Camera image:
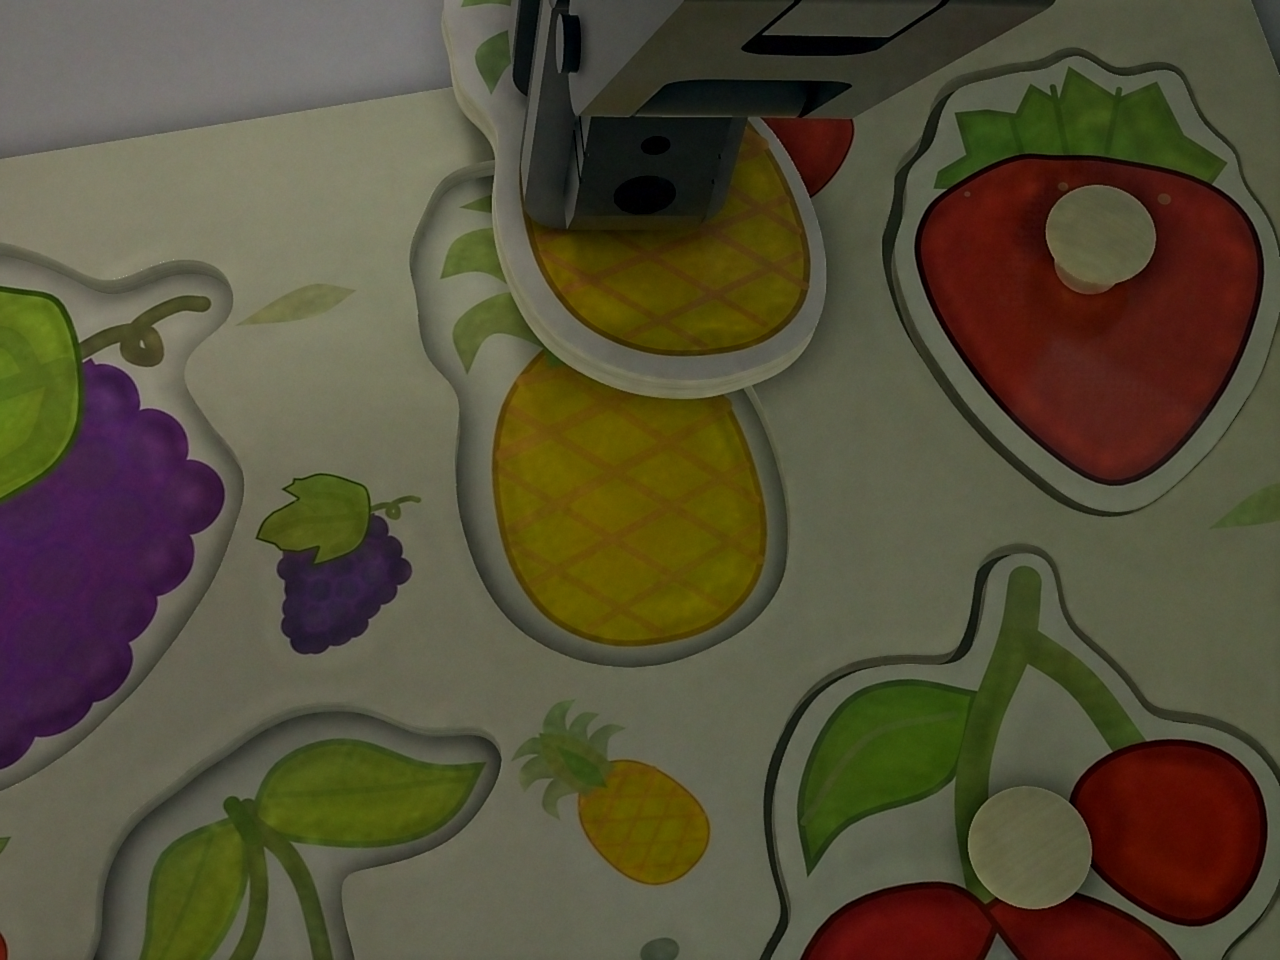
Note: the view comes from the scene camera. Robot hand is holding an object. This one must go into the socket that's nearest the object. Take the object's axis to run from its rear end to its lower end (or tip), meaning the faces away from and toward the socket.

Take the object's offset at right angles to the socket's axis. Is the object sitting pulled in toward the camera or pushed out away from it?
Pushed out away from the camera, 22 mm.
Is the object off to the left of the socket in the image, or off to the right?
It's off to the right.
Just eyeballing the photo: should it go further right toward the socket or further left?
It should go further left.
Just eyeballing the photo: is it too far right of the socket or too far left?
It's too far right.
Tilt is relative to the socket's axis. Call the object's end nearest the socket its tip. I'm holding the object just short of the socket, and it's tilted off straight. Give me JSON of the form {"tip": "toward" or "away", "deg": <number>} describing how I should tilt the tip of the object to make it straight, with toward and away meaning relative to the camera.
{"tip": "away", "deg": 8}
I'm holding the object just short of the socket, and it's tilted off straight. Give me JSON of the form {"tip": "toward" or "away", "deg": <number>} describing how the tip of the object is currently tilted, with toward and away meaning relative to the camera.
{"tip": "toward", "deg": 8}
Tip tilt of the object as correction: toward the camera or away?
As correction, the tip should be tilted 8° away from the camera.
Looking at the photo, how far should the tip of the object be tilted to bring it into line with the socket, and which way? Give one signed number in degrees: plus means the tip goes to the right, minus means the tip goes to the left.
7°
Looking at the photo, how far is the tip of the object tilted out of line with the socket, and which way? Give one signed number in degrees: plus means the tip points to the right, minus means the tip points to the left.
-7°
